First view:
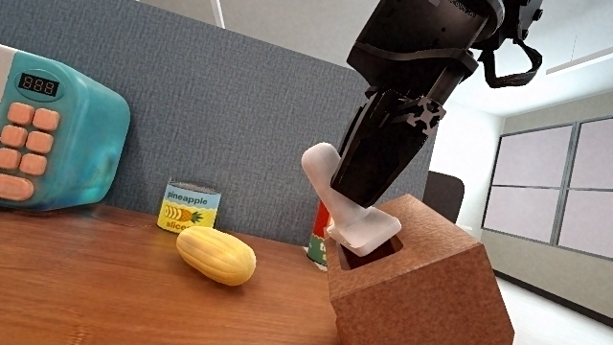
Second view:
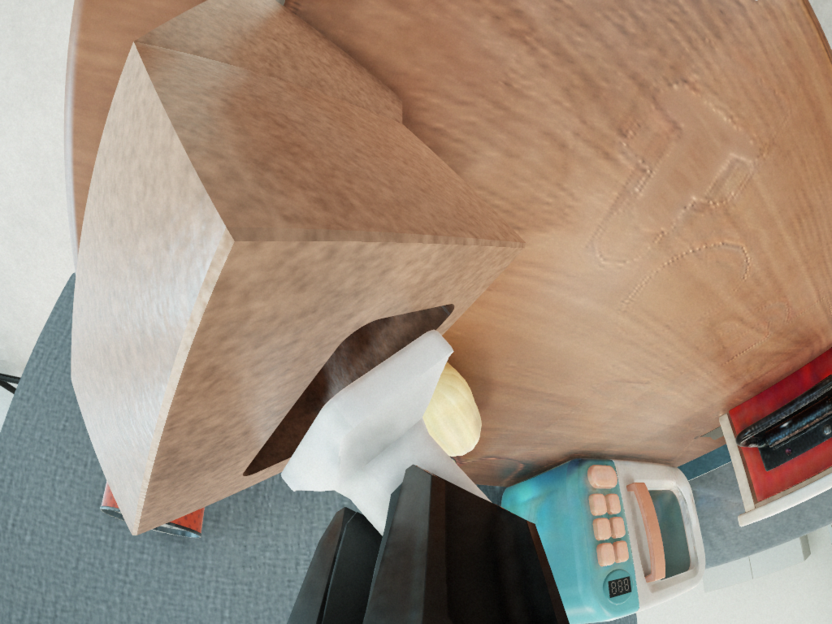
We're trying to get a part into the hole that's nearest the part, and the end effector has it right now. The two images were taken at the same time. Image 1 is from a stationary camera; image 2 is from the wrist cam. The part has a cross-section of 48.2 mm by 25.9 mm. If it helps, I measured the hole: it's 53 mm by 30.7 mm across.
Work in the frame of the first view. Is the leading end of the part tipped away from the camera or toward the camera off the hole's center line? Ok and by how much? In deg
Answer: Toward, 1°
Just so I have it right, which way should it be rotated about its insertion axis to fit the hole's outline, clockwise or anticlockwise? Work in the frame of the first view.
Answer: Clockwise
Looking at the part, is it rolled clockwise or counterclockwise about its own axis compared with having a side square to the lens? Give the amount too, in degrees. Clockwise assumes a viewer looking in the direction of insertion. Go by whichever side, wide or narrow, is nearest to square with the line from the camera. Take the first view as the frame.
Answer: Counterclockwise, 16°
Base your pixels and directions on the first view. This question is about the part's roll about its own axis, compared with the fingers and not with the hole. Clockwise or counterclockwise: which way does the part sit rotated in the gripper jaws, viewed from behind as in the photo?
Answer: Counterclockwise
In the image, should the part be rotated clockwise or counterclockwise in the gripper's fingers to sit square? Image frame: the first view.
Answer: clockwise
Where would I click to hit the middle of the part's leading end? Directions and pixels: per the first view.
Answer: (361, 232)
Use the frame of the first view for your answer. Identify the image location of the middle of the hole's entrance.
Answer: (363, 237)
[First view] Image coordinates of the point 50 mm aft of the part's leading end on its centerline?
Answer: (316, 153)
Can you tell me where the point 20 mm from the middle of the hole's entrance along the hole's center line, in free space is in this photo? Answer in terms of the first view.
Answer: (349, 204)
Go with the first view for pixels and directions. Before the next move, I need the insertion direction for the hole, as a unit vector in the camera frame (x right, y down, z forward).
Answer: [0.40, 0.91, 0.14]
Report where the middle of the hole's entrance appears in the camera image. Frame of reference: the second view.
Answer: (340, 400)
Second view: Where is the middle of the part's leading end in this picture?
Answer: (345, 413)
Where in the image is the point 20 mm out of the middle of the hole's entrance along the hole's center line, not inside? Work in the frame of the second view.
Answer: (401, 483)
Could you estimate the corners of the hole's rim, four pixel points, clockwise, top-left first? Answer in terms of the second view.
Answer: (355, 323), (463, 301), (333, 437), (237, 481)
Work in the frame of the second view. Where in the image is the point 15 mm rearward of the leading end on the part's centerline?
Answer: (395, 472)
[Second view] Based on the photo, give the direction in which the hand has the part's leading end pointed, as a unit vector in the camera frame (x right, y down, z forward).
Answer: [-0.65, -0.74, 0.19]
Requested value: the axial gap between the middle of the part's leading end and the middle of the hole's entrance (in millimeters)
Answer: 2.7 mm
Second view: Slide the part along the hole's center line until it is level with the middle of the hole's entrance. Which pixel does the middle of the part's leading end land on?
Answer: (337, 402)
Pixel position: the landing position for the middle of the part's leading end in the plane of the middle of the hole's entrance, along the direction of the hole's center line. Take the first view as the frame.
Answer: (363, 236)
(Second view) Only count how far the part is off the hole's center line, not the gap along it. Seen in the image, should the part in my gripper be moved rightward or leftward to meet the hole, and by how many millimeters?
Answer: Rightward, 0.8 mm
